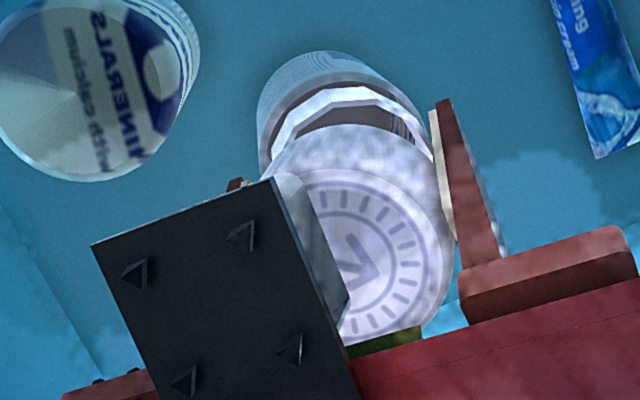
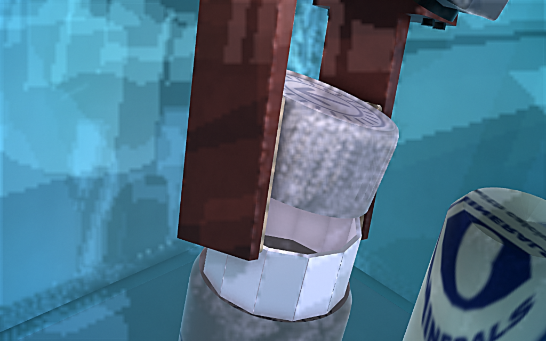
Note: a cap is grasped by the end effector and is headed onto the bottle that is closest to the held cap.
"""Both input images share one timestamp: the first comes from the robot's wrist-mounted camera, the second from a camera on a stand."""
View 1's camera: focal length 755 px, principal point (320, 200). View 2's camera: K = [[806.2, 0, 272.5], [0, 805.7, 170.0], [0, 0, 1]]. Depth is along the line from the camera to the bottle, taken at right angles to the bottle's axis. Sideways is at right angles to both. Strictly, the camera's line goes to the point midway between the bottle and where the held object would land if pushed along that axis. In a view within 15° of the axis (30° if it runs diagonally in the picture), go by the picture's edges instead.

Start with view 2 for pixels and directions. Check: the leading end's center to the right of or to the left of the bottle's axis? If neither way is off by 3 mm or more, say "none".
none
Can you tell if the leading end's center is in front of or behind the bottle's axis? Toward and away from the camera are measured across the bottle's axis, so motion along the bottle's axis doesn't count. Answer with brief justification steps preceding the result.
View 2: leading end at (288, 176), bottle at (288, 212)
View 1: leading end at (353, 220), bottle at (357, 182)
Let g be the gap along the axis, d the offset away from view 2's camera, and s the offset to the right in view 2
s ≈ -2.3 mm
In view 2 it looks 9.5 mm out along the axis: 0.86 g + 0.51 d = 9.5
In view 1 it looks -5.0 mm across the axis (right is positive): -0.87 d - 0.49 s = -5.0
Solving: g = 6.9 mm, d = 7.0 mm
=> Behind
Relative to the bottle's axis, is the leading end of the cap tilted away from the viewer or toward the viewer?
Toward
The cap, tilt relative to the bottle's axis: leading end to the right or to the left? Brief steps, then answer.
Leading end at (288, 176)
20 mm back along its center line: (316, 110)
If it were straight, that would be at (303, 110)
The difference has a component of 12.4 px to the right
At about 3.79 px/mm, that's 12.4 / 3.79 = 3.3 mm
Its back end leans asin(3.3 / 20) = 9° that way, so its leading end points to the left
=> Left
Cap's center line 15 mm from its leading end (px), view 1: (344, 247)
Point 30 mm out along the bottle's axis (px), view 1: (378, 221)
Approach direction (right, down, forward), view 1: [-0.09, -0.28, 0.95]
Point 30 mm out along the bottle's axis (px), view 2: (312, 112)
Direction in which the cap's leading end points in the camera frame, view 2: [-0.37, 0.89, 0.28]
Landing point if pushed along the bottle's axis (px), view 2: (283, 197)
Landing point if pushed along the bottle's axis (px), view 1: (349, 211)
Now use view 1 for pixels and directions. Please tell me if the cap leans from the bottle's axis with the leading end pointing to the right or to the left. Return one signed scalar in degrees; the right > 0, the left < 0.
15
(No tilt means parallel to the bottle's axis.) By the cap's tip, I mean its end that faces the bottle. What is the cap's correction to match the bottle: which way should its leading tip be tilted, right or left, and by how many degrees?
Left, 15 degrees
